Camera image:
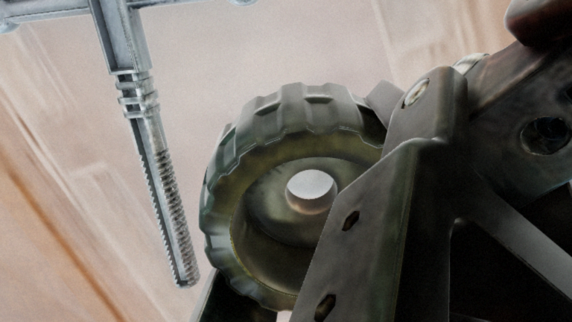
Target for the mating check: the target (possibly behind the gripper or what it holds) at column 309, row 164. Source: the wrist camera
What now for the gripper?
Tilt the grasped object's tail end 5° to the left and 4° toward the viewer, pivoting on its leading end. Move the grasped object 2.8 mm toward the viewer. Then guide it straight on.
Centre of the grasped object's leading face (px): [309, 176]
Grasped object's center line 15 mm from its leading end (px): [312, 202]
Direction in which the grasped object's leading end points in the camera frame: [-0.01, -0.44, 0.90]
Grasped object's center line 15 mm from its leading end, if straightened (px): [307, 198]
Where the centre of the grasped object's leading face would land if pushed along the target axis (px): [309, 172]
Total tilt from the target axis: 7°
